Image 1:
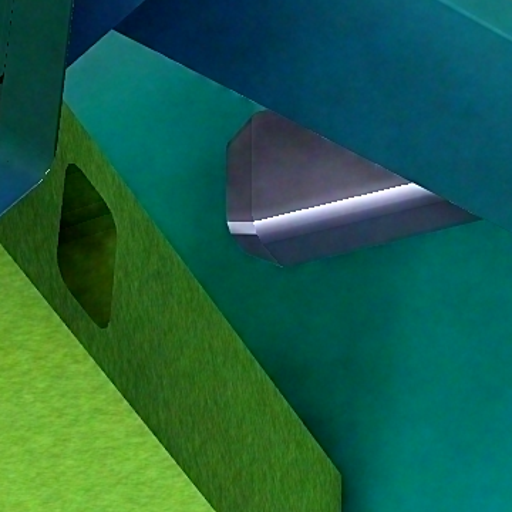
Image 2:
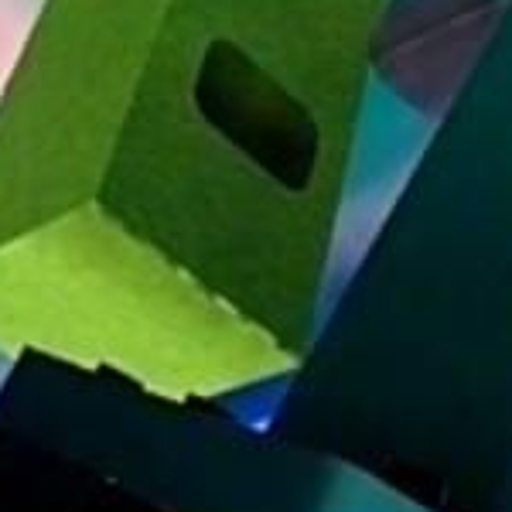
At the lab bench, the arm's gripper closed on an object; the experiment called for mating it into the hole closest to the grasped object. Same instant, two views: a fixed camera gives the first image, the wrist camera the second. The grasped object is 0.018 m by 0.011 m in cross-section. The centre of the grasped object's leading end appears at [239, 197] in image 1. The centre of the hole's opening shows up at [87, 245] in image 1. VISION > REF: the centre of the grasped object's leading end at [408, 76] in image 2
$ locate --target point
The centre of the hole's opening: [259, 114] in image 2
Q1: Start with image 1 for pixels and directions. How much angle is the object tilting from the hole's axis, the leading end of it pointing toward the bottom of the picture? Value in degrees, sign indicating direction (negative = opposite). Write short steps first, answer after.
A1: Leading end at [239, 197]
10 mm back along its center line: [317, 178]
If it were straight, that would be at [316, 173]
The difference has a component of 5.1 px toward the bottom of the picture
At about 8.56 px/mm, that's 5.1 / 8.56 = 0.6 mm
Its rear end leans asin(0.6 / 10) = 3° that way, so its leading end points toward the top of the picture
=> -3

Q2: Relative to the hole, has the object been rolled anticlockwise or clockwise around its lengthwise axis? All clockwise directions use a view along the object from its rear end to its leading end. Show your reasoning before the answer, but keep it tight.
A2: Across its leading end, its midline runs from [239, 252] to [240, 143]
Matched to the hole, that would run from [234, 246] to [244, 150]
So it's rolled about 10° anticlockwise
=> Anticlockwise

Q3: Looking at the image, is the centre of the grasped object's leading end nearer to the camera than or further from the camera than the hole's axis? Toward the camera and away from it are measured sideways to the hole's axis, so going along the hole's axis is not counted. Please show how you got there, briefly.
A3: Image 1: leading end at [239, 197], hole at [87, 245]
Image 2: leading end at [408, 76], hole at [259, 114]
Let g be the gap along the axis, d the offset away from image 1's camera, and s the offset downward in image 1
s ≈ 0.1 mm
In image 1 it looks 18.8 mm out along the axis: 0.92 g + 0.39 d = 18.8
In image 2 it looks 3.6 mm across the axis (down is positive): -0.99 d + 0.15 s = 3.6
Solving: g = 22.0 mm, d = -3.6 mm
=> Nearer
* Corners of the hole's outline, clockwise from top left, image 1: [67, 151], [118, 219], [108, 340], [54, 272]
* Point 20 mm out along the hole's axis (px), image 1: [234, 198]
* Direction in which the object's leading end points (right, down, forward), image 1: [-0.93, 0.21, 0.32]
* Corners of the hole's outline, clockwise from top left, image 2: [214, 26], [323, 124], [304, 202], [187, 104]
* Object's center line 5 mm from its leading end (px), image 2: [444, 59]
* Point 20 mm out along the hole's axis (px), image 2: [382, 53]
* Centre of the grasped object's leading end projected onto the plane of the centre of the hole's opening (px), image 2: [270, 142]
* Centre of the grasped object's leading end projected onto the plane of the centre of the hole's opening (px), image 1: [76, 249]
